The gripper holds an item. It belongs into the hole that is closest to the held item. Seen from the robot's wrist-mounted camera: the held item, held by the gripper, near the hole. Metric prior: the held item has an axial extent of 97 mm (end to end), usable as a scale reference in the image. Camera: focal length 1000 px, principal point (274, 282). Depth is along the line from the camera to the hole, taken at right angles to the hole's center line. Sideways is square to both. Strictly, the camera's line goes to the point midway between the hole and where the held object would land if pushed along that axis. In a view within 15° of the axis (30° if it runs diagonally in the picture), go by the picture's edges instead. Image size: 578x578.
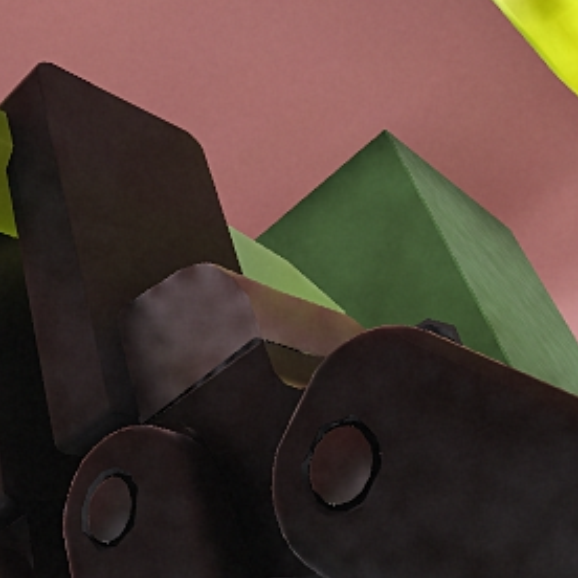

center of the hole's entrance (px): (425, 360)
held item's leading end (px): (343, 315)
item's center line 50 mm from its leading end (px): (59, 199)
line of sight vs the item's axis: 38°
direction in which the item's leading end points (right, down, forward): [0.62, 0.26, 0.74]
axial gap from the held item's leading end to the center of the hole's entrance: 18.5 mm
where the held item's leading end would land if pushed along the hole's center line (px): (417, 356)
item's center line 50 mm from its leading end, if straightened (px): (55, 156)
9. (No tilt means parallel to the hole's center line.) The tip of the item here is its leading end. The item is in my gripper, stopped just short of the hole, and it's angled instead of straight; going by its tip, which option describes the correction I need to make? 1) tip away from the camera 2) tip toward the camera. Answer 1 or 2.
2
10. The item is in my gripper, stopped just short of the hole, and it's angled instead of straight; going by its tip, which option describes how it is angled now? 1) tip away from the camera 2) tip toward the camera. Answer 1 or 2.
1
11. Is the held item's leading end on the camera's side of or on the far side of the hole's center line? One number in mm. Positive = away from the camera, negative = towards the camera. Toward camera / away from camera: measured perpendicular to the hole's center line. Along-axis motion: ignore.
1.7
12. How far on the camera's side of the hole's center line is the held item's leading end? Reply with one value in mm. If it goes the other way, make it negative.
-1.7
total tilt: 7°
